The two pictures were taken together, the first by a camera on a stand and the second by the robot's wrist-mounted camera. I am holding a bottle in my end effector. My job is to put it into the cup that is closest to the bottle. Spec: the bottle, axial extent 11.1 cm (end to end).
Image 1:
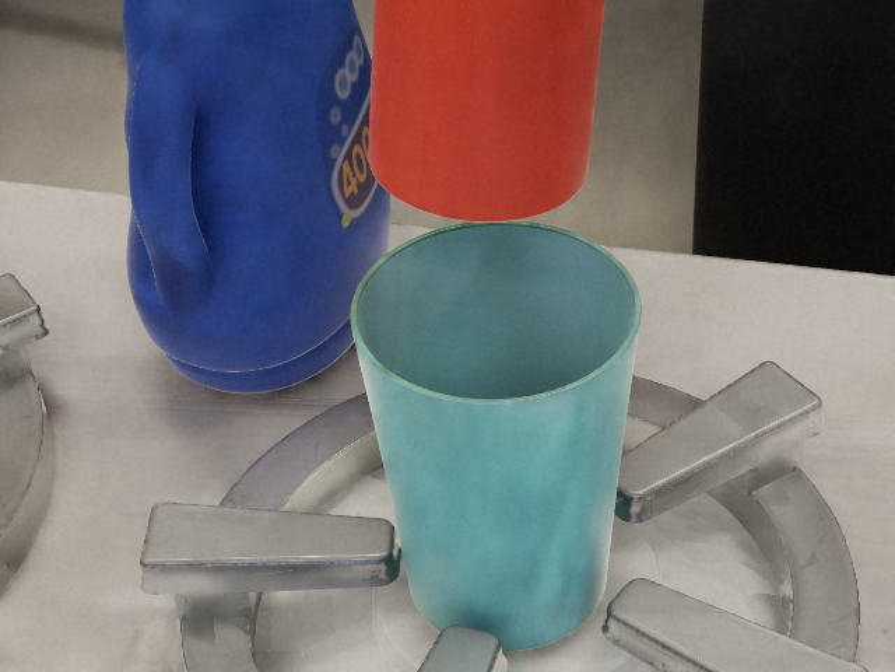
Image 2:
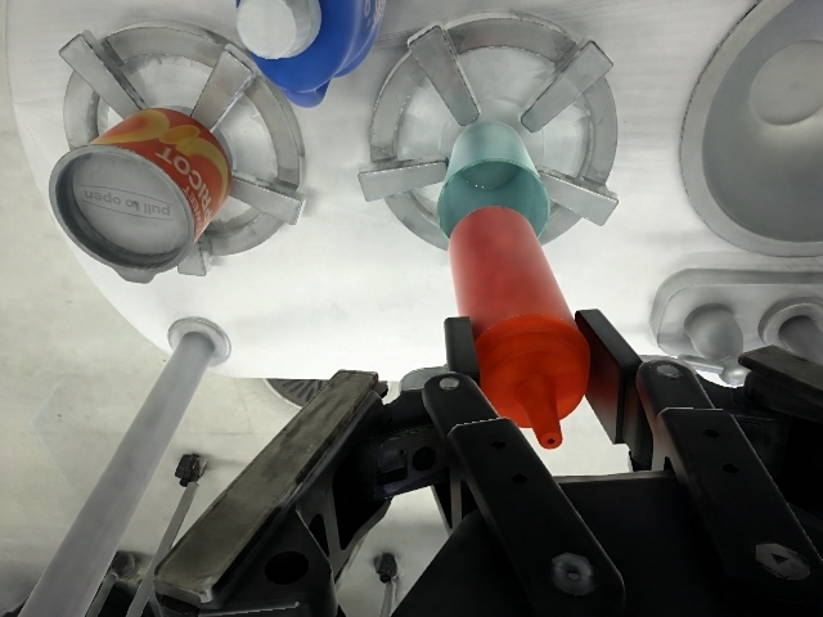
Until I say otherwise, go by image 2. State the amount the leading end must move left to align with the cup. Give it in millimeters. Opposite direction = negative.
-1.9

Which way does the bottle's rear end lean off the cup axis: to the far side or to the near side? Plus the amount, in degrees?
near side, 5°

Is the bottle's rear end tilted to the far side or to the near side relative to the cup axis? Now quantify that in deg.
near side, 5°

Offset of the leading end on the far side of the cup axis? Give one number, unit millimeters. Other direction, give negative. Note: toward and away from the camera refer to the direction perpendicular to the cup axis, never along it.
0.7

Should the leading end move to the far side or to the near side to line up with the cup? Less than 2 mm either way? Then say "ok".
ok

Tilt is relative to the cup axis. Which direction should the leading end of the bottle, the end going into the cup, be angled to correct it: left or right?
right

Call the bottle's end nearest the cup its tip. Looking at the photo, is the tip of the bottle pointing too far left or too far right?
It's pointing too far left.

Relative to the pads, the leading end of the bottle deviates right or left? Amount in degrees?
0°
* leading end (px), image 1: (477, 166)
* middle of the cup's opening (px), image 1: (495, 306)
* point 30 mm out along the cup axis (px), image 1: (489, 159)
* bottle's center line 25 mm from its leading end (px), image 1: (487, 23)
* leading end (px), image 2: (491, 246)
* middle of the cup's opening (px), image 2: (492, 212)
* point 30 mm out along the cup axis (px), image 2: (496, 245)
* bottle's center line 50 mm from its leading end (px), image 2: (510, 309)
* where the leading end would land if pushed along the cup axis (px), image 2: (488, 213)
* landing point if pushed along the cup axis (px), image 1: (483, 308)
